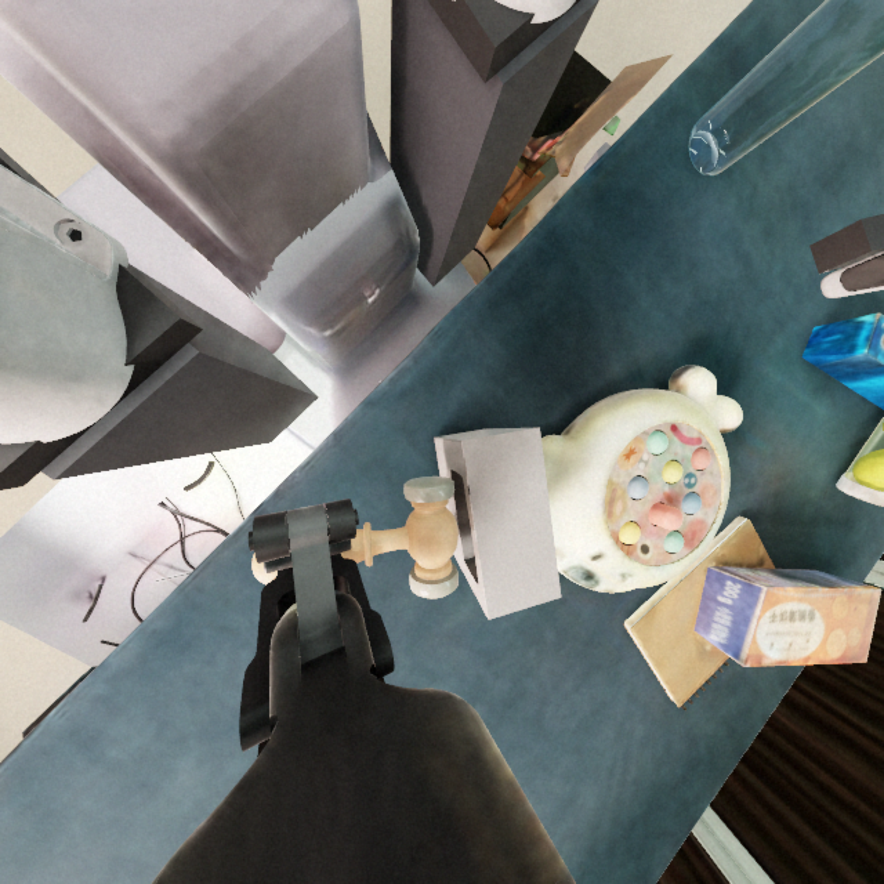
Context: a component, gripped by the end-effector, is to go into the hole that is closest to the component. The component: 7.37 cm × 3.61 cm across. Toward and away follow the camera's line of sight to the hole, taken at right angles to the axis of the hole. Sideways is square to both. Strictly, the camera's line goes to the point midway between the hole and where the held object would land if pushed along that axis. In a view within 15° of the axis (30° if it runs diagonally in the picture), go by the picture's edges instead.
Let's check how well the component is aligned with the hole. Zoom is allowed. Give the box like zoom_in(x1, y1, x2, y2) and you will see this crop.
zoom_in(210, 310, 570, 670)
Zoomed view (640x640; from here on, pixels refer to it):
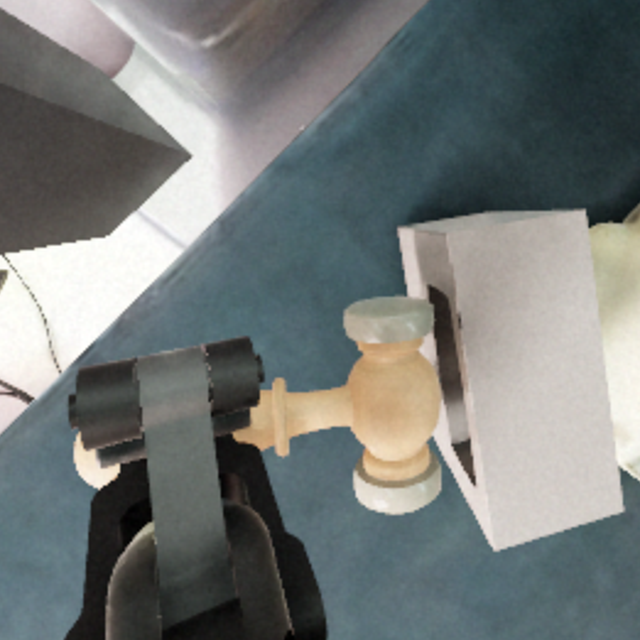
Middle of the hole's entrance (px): [450, 380]
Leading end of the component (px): [438, 390]
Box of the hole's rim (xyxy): [425, 281, 479, 496]
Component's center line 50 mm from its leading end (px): [308, 411]
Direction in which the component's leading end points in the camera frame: [0.96, -0.07, 0.27]
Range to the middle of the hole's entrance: 19.7 cm
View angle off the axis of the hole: 78°
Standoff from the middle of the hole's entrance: 5.9 mm
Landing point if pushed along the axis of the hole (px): [452, 386]
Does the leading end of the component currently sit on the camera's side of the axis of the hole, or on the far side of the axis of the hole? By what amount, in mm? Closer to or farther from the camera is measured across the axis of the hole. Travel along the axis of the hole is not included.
Can't tell exactly from this view: probably between 18.0 mm to the camera's side and 2.0 mm to the far side. A closer look or another angle would help.
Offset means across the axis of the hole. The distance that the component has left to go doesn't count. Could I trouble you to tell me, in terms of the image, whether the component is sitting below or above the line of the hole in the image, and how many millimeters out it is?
Below, 2.8 mm
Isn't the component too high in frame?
No
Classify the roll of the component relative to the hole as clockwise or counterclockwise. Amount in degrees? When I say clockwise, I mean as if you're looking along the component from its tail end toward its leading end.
Clockwise, 1°
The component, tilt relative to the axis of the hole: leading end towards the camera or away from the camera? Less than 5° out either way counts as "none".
Away
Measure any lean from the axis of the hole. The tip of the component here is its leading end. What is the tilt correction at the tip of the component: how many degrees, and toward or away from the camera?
6° toward the camera
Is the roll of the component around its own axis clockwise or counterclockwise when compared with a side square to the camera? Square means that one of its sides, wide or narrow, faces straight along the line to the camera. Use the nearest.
Clockwise
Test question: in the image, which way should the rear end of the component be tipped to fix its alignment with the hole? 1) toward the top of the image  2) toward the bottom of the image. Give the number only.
2
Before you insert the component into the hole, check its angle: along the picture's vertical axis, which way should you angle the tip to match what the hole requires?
Up
